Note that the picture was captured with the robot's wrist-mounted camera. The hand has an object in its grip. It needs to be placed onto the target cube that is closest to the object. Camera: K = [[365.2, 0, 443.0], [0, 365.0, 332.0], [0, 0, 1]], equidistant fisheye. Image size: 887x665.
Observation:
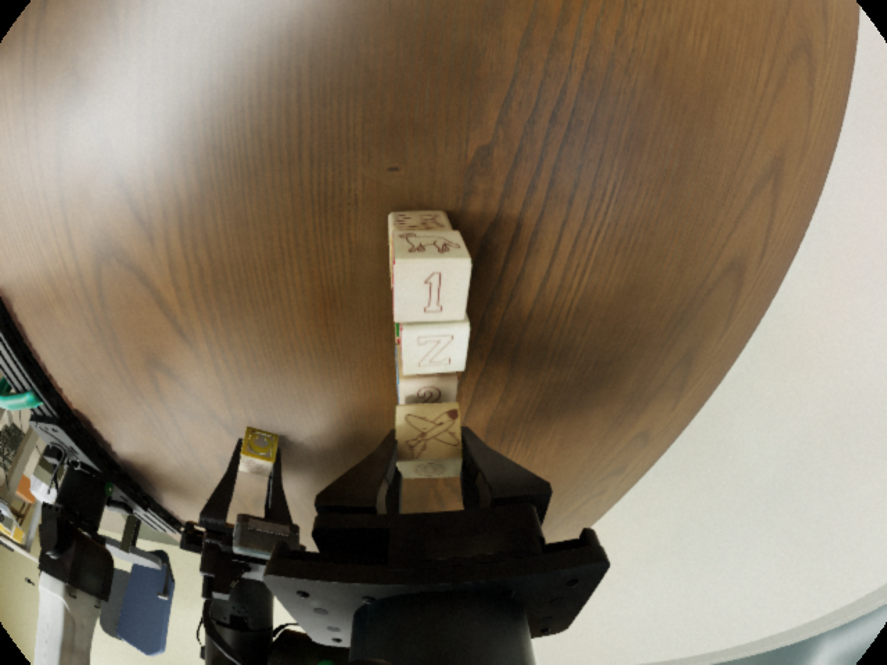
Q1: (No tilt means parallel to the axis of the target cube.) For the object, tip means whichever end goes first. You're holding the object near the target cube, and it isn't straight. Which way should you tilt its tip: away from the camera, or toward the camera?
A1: away
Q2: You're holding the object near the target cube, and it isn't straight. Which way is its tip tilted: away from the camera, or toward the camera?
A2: toward
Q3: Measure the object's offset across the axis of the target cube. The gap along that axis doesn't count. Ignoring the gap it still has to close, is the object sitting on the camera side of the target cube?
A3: No
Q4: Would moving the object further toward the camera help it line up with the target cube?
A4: Yes
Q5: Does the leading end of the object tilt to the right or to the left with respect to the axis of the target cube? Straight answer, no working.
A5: Right
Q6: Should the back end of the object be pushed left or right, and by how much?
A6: Right, 6.4°
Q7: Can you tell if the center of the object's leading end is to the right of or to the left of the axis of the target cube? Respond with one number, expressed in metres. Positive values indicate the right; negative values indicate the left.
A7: -0.0009
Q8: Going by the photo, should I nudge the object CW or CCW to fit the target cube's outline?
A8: Nudge it 5.2° CW.
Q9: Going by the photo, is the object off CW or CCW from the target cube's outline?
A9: It's off 5.2° CCW.
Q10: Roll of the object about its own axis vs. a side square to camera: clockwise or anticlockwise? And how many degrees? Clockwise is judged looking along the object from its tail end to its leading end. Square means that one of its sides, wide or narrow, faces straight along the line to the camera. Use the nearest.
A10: 1.7° anticlockwise
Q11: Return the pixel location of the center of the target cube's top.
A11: (428, 400)
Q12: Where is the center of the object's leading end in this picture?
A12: (428, 415)
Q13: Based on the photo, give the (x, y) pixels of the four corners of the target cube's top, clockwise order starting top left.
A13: (398, 383), (459, 379), (454, 415), (399, 418)
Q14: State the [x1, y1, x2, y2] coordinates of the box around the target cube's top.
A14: [398, 379, 459, 418]
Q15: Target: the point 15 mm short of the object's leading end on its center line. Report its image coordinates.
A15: (429, 442)
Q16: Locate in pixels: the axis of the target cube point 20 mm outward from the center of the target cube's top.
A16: (432, 432)
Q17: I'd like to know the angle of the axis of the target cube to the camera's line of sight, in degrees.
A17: 51.2
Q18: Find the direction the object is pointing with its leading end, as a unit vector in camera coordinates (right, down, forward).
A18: [-0.04, -0.77, 0.64]
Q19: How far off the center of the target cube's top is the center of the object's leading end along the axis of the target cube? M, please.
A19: 0.0052 m
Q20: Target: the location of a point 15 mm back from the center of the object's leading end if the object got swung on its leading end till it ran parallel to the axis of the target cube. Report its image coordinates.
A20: (432, 439)
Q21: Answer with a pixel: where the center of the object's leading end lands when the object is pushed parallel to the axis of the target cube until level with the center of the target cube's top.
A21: (427, 407)
